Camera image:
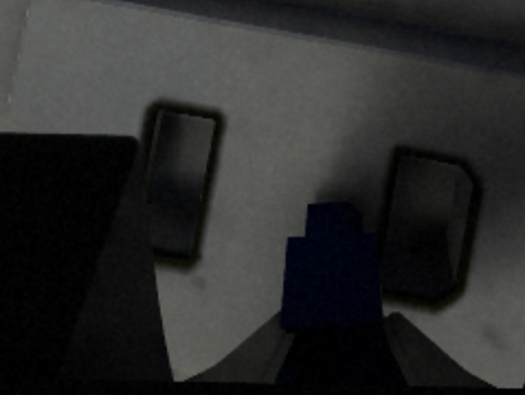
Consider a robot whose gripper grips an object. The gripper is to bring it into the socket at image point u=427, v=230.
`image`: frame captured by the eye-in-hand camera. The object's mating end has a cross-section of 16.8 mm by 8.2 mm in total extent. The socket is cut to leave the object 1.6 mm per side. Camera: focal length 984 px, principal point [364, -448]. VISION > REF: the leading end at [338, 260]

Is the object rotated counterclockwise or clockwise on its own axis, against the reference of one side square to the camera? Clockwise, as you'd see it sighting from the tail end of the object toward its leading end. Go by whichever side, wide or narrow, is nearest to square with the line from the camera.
Counterclockwise
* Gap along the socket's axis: 1.8 mm

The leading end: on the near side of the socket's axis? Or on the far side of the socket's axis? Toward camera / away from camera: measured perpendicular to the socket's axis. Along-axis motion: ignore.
Far side
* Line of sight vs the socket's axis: 33 degrees
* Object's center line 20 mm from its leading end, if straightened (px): [337, 373]

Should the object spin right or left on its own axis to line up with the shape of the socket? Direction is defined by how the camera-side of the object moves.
Right

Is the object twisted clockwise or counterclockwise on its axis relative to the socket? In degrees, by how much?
Counterclockwise, 14 degrees
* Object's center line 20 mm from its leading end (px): [336, 375]
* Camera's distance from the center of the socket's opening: 17.4 cm
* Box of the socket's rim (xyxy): [378, 157, 472, 302]

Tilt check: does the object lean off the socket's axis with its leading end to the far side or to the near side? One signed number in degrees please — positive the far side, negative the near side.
-1
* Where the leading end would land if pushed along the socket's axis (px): [338, 251]
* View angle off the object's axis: 35 degrees
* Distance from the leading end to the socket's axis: 13.2 mm
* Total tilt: 1 degree
